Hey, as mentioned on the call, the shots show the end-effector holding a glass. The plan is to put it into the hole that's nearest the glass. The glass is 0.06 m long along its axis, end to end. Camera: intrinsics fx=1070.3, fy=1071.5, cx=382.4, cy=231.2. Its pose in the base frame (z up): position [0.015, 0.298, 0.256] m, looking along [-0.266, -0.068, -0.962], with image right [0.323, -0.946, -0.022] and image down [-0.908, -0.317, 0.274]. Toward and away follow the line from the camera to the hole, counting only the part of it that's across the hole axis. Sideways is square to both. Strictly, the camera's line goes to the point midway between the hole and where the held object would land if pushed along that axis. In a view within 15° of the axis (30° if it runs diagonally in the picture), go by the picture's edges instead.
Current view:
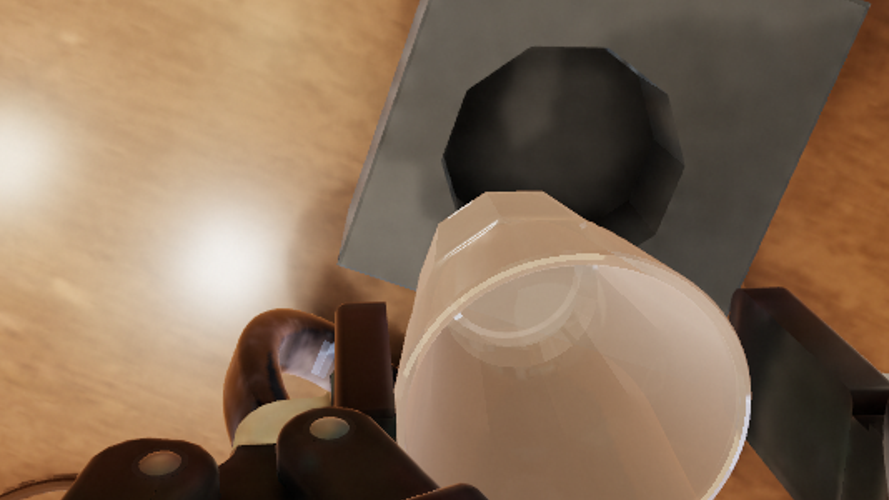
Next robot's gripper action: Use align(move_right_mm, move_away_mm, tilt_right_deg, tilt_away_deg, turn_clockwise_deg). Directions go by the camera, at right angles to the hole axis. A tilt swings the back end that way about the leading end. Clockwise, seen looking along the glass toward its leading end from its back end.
align(18.2, -14.8, -2, -5, 0)
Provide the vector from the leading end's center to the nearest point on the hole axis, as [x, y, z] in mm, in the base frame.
[23.3, -2.9, 0.0]
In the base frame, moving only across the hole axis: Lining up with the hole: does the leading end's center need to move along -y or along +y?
-y
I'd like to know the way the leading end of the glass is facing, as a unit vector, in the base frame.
[0.04, 0.09, -1.00]
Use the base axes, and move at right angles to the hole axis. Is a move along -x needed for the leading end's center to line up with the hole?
no
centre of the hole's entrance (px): (562, 163)
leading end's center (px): (509, 271)
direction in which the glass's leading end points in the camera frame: [-0.05, -0.34, 0.94]
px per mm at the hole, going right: 5.1
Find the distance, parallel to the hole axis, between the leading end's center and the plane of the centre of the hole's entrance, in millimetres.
Hard to tell from nearly end-on: about 0 to 16 mm. A look from the side would help.
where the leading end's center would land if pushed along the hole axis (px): (507, 264)
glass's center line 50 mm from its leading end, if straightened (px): (538, 370)
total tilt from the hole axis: 6°
